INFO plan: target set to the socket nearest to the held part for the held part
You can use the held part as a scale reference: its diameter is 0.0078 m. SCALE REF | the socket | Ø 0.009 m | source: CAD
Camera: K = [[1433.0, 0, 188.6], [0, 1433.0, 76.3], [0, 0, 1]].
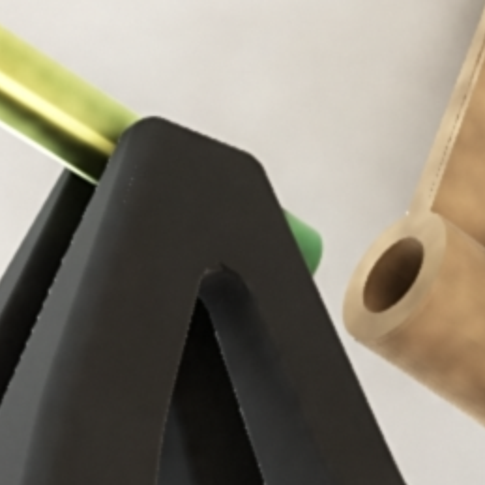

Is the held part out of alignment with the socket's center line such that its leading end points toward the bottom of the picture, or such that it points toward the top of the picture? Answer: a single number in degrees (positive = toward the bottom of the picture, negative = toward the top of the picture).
-2
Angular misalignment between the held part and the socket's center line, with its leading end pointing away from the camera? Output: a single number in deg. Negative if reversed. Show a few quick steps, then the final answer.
If it were straight, the held part would be seen about 64° from end-on
It's seen about 58° from end-on
Its back end leans 64 - 58 = 6° nearer to the camera, so its leading end points further from the camera
Answer: 6
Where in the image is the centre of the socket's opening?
[392, 274]
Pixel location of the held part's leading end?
[304, 267]
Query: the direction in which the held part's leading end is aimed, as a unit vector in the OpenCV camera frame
[0.76, 0.51, 0.41]
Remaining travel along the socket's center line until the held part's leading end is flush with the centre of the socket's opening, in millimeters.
8.9 mm
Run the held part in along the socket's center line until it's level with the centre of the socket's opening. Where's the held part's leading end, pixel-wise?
[369, 312]
